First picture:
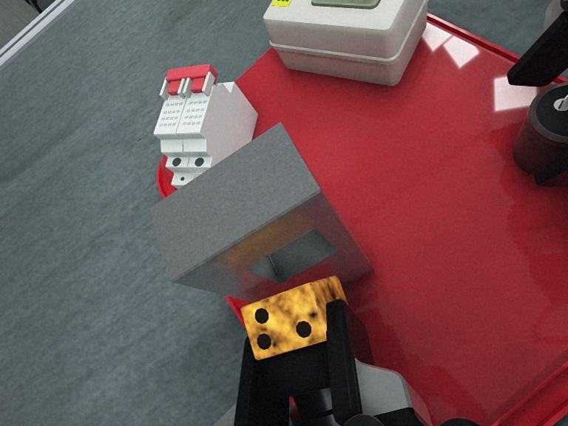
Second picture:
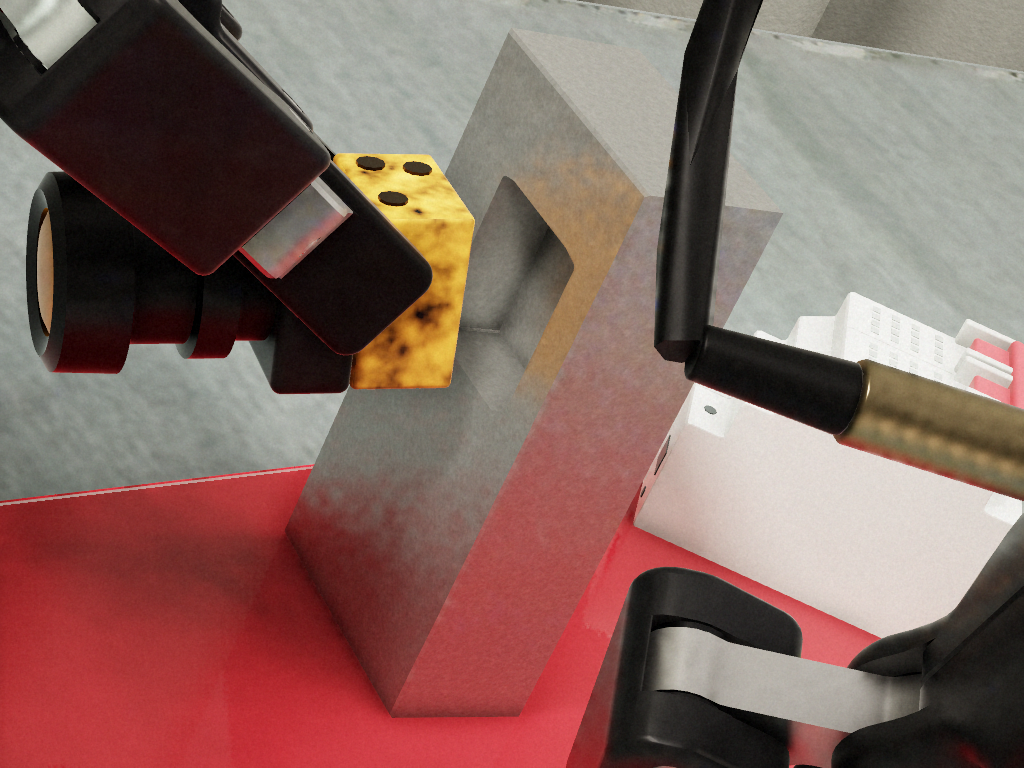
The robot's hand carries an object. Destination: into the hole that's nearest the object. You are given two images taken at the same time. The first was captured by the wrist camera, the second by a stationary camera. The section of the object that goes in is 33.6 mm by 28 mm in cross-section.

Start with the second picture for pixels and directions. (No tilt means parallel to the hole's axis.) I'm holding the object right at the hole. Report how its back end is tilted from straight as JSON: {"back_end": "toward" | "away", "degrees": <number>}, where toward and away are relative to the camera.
{"back_end": "away", "degrees": 15}
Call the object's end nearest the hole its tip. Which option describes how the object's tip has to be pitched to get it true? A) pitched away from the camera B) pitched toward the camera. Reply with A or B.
A
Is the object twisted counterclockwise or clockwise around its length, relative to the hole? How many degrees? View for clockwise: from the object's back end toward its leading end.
9 deg counterclockwise
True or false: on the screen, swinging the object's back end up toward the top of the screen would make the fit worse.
False
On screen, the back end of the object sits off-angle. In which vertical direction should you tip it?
Up
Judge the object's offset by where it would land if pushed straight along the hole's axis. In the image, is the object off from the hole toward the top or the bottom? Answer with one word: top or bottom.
top
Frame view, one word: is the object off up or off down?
up
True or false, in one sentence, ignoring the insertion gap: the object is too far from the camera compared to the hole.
True, it is too far from the camera.
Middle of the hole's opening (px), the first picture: (295, 259)
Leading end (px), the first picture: (292, 289)
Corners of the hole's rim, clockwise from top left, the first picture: (243, 268), (314, 226), (337, 251), (280, 284)
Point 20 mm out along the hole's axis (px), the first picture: (318, 306)
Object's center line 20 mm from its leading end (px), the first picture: (310, 343)
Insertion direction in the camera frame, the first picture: [-0.40, -0.79, 0.47]
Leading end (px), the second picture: (441, 270)
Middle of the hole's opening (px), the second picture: (502, 295)
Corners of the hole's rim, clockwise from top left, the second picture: (505, 170), (577, 262), (499, 422), (433, 326)
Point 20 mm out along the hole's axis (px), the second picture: (407, 286)
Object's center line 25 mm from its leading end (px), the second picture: (304, 270)
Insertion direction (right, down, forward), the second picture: [0.82, 0.06, 0.57]
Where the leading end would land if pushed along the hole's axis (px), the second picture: (488, 275)
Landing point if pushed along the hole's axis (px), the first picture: (281, 267)
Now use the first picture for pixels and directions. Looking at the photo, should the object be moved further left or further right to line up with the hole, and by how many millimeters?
Further right, 6 mm
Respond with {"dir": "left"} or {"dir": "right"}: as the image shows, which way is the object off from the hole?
{"dir": "left"}
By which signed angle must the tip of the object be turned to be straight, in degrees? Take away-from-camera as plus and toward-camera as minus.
+15°
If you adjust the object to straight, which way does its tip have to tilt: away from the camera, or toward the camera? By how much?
Away from the camera, 15 degrees
